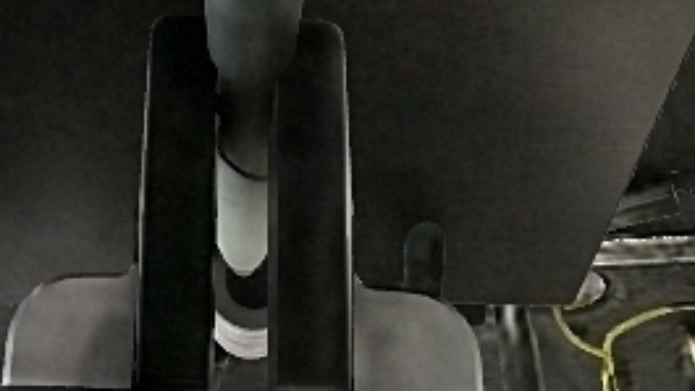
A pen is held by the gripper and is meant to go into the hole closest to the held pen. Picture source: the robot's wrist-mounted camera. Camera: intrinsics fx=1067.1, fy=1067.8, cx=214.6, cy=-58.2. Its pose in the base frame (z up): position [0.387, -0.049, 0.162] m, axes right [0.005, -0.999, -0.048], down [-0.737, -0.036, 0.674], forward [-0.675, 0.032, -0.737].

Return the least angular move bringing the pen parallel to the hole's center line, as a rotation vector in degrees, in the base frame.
[0, -4, 0]

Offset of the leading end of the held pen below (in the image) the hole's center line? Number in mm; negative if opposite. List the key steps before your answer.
Leading end at [243, 264], hole at [253, 279]
Gap along the axis ≈ 24.5 mm
Pushed straight in, it lands at [241, 292]
Its miss has a component of 12.9 px down in the image
Scale that way ≈ 5.53 px/mm
Offset = 12.9 / 5.53 = 2.3 mm
Answer: 2.3

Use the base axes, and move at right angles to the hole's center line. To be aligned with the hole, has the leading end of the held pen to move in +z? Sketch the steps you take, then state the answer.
Move right ≈ 2.3 mm, along [0.02, -1.00, -0.04]
Move down in the image ≈ -2.3 mm, along [-0.33, -0.05, 0.94]
z: 2.3 × -0.04 + -2.3 × 0.94 = -2.3 mm
Answer: no

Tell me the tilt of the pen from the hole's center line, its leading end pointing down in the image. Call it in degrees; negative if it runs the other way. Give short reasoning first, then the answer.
Leading end at [243, 264]
50 mm back along its center line: [247, 151]
If it were straight, that would be at [248, 179]
The difference has a component of 29.1 px up in the image
At about 7.78 px/mm, that's 29.1 / 7.78 = 3.7 mm
Its back end leans asin(3.7 / 50) = 4° that way, so its leading end points down in the image
Answer: 4

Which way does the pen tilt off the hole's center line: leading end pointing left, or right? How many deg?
0°
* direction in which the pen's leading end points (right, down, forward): [0.01, 0.54, 0.84]
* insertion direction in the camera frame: [0.01, 0.48, 0.88]
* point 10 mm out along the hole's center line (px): [254, 268]
